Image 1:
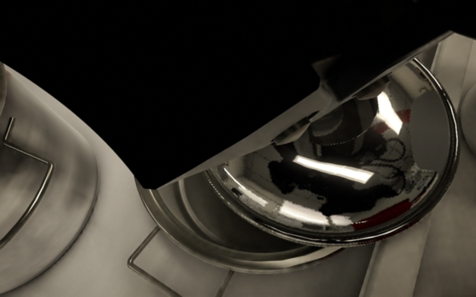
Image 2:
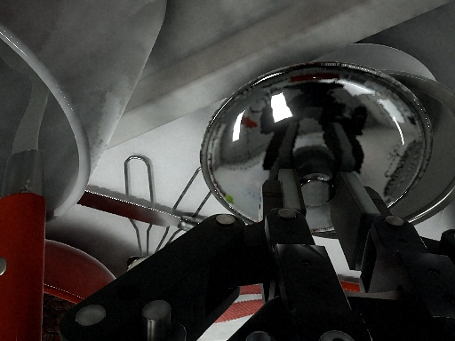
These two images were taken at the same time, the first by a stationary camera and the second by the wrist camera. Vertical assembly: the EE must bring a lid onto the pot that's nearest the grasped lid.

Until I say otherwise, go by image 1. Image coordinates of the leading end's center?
[316, 115]

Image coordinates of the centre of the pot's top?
[259, 131]

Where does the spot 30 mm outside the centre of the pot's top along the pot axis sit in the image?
[258, 77]

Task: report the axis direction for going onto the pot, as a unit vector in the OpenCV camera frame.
[0.07, 0.46, 0.88]

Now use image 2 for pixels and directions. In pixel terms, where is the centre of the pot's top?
[356, 172]

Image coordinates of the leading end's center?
[311, 161]

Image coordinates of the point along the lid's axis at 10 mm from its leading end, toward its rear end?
[313, 177]

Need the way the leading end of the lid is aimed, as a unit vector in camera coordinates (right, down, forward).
[0.06, -0.69, 0.72]

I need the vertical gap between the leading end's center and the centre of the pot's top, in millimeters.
3 mm

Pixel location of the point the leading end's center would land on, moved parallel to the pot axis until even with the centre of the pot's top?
[311, 156]

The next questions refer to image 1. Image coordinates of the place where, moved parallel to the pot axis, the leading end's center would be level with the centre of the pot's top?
[314, 118]

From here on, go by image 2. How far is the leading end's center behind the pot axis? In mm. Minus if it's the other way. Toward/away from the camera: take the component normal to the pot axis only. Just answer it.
-13

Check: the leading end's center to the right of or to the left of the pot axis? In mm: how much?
Left, 18 mm
